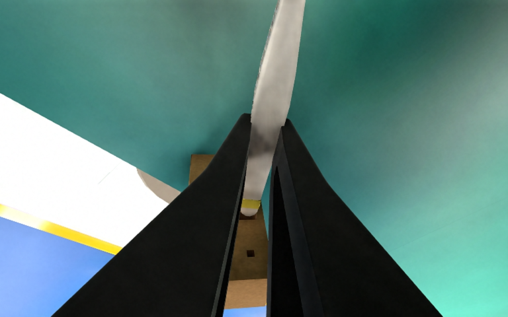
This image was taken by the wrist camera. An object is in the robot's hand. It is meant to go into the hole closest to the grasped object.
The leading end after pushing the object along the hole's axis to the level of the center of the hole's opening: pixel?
(247, 216)
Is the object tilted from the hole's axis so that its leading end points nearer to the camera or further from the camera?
Further
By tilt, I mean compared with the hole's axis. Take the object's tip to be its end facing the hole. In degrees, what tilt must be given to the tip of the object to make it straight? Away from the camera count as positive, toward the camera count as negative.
-15°
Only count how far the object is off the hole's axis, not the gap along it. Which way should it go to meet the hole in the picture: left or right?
Left
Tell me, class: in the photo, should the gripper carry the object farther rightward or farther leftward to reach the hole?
It should carry it farther leftward.
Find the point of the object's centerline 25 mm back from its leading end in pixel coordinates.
(252, 191)
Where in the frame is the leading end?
(248, 214)
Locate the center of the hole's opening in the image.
(246, 215)
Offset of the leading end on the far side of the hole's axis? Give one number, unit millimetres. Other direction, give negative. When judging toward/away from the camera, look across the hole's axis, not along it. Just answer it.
0.1
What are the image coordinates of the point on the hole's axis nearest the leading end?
(246, 214)
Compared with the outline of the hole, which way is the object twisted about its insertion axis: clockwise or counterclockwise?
It's twisted clockwise.
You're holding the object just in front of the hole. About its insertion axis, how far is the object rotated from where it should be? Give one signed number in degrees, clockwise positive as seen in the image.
+9°
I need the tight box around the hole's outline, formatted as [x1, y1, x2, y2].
[235, 212, 257, 220]
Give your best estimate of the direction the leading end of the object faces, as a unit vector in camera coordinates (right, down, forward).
[-0.09, 0.56, 0.82]
